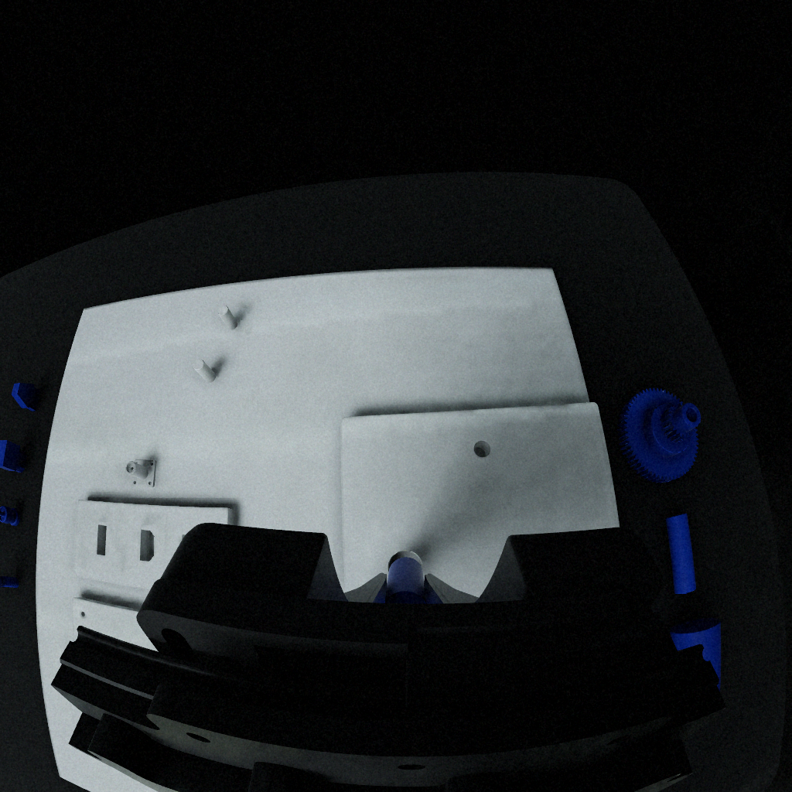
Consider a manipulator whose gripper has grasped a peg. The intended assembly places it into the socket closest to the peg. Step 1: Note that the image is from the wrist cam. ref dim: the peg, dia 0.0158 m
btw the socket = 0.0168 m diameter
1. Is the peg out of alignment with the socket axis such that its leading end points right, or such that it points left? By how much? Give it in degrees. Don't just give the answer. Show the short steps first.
Leading end at (405, 572)
30 mm back along its center line: (405, 594)
If it were straight, that would be at (406, 575)
The difference has a component of 1.4 px left
At about 2.53 px/mm, that's 1.4 / 2.53 = 0.6 mm
Its rear end leans asin(0.6 / 30) = 1° that way, so its leading end points right
Final answer: Right, 1°
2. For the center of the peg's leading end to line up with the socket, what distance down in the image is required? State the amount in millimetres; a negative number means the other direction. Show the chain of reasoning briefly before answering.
Leading end at (405, 572), socket at (405, 567)
Gap along the axis ≈ 12.3 mm
Pushed straight in, it lands at (405, 571)
Its miss has a component of 4.6 px down in the image
Scale that way ≈ 1.96 px/mm
Offset = 4.6 / 1.96 = 2.3 mm
Final answer: -2.3
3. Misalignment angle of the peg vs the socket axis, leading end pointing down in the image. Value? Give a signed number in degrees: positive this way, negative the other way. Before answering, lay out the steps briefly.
Leading end at (405, 572)
30 mm back along its center line: (405, 594)
If it were straight, that would be at (406, 575)
The difference has a component of 18.5 px down in the image
At about 2.44 px/mm, that's 18.5 / 2.44 = 7.6 mm
Its rear end leans asin(7.6 / 30) = 15° that way, so its leading end points up in the image
Final answer: -15
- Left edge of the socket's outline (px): (388, 567)
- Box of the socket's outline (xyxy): [388, 550, 422, 583]
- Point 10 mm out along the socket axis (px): (405, 567)
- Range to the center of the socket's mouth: 20.9 cm
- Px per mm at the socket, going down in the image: 2.0
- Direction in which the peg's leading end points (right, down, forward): [0.03, 0.14, 0.99]
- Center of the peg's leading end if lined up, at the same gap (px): (405, 567)
